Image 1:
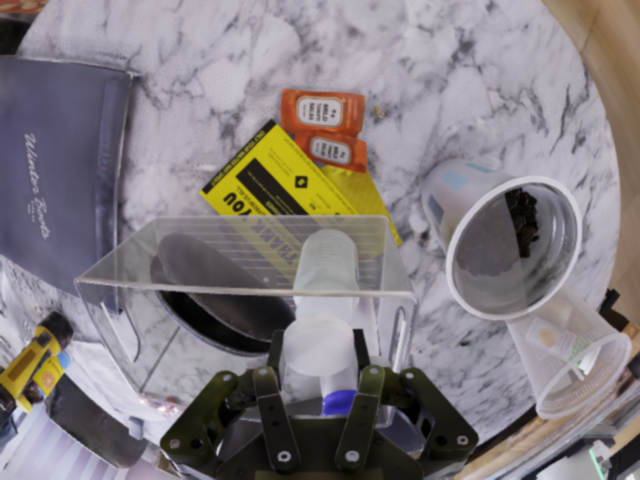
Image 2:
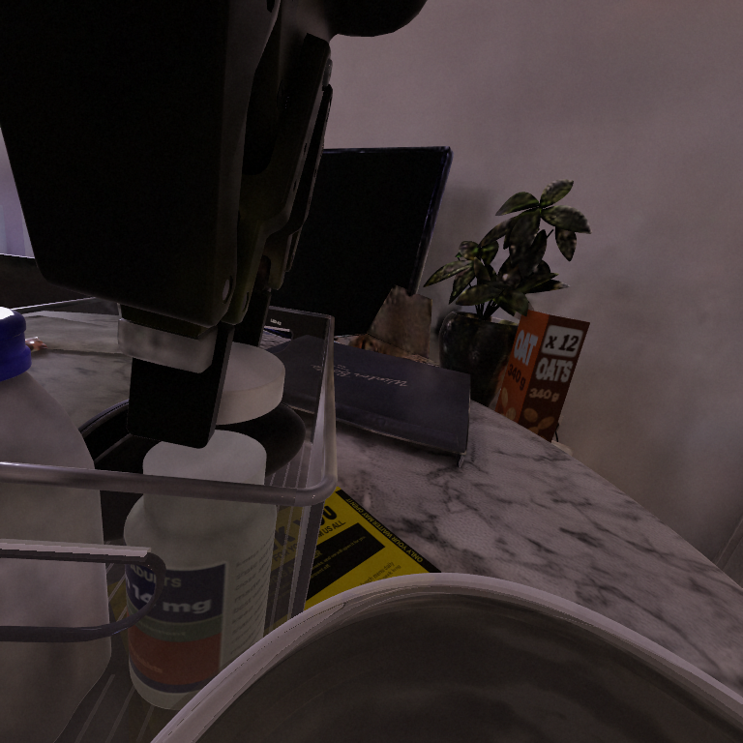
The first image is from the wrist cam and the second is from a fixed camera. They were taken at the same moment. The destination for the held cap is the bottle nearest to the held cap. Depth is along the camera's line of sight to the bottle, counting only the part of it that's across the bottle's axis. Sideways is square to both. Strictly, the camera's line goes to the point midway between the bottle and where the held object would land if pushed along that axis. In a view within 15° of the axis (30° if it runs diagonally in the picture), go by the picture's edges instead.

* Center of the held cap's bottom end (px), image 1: (318, 341)
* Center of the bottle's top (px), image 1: (323, 316)
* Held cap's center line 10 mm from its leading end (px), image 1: (319, 352)
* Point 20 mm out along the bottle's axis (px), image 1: (322, 335)
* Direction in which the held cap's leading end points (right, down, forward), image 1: [-0.02, -0.42, 0.91]
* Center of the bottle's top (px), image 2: (209, 455)
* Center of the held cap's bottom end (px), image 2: (214, 389)
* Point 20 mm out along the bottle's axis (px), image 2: (212, 405)
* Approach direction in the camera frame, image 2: [-0.19, 0.94, 0.28]
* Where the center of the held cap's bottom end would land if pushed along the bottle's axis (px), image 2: (210, 452)
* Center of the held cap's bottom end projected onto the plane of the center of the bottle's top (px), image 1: (321, 316)
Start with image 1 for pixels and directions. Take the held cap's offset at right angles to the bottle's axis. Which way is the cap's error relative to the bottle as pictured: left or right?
Left
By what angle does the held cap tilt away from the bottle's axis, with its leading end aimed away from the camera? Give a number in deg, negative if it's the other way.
+1
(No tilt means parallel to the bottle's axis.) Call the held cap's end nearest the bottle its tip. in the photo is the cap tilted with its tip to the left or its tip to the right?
left
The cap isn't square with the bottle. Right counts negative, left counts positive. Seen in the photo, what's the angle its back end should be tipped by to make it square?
5°
